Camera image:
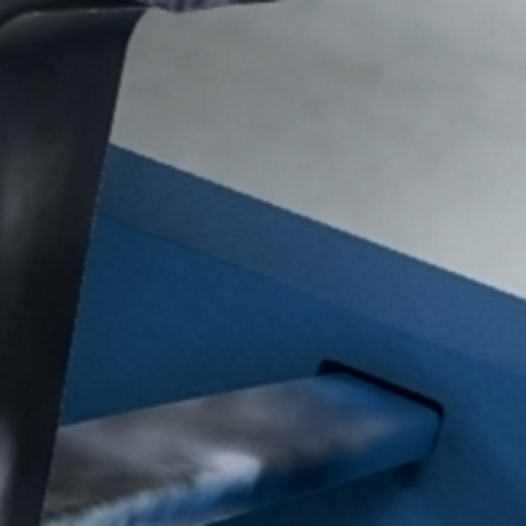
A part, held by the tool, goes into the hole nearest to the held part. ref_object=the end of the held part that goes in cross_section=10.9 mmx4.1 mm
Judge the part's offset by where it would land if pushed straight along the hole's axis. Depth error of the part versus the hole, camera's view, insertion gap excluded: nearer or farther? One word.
nearer
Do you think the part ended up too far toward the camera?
Yes
